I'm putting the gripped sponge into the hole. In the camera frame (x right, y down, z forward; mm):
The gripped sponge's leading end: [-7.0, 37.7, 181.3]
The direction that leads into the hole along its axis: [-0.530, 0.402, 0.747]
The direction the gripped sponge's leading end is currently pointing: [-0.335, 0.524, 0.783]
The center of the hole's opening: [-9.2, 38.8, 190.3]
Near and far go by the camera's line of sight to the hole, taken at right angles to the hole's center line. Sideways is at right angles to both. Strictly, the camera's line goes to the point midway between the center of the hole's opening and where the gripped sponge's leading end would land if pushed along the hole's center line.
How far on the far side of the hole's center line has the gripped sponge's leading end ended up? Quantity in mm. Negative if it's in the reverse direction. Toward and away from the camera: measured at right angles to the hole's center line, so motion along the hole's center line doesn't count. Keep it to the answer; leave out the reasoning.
-4.0
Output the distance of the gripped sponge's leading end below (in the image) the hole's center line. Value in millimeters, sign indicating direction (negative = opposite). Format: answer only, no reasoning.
1.5
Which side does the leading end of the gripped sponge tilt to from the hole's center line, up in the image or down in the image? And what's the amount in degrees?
11° down
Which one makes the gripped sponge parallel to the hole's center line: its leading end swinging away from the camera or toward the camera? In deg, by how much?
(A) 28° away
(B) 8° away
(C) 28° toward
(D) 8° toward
D
